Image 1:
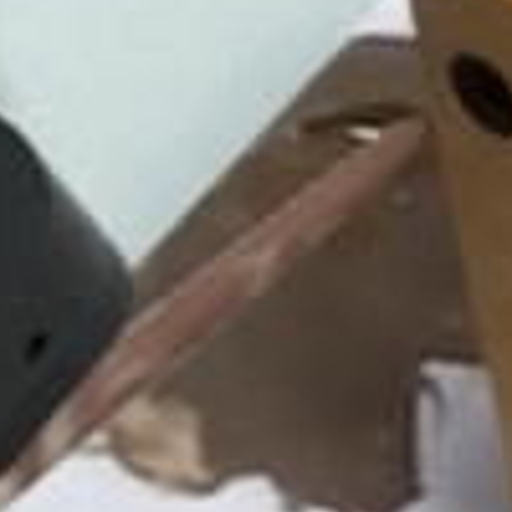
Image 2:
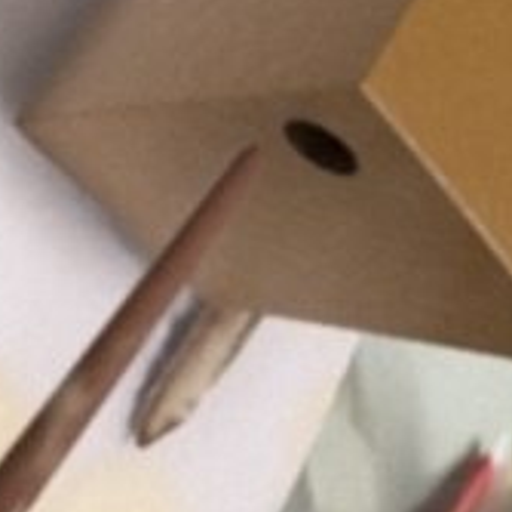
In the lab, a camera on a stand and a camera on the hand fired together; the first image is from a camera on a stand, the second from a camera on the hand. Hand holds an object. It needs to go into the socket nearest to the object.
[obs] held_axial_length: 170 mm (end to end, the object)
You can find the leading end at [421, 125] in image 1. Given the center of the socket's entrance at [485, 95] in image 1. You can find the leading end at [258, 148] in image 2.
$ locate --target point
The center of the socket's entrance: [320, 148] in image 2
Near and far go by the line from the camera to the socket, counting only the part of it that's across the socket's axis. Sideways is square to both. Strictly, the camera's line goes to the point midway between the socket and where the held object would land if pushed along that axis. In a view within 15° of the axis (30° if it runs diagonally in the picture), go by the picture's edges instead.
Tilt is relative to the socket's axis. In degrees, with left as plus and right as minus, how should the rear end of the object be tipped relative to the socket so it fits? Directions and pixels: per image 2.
-2°
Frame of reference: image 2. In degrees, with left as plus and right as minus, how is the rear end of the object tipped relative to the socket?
+2°
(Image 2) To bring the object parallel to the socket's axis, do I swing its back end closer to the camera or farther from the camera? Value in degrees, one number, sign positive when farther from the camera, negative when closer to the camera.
-2
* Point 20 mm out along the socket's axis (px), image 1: [315, 226]
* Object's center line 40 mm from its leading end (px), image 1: [77, 407]
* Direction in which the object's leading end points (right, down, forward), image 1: [0.68, -0.57, 0.47]
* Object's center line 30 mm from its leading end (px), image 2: [76, 401]
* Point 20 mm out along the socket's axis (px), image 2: [215, 315]
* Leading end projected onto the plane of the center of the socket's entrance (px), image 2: [277, 119]
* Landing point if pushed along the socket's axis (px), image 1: [452, 101]
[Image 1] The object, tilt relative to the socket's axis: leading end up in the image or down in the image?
Up
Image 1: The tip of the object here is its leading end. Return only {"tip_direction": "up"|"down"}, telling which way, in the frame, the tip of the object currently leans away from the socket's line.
{"tip_direction": "up"}
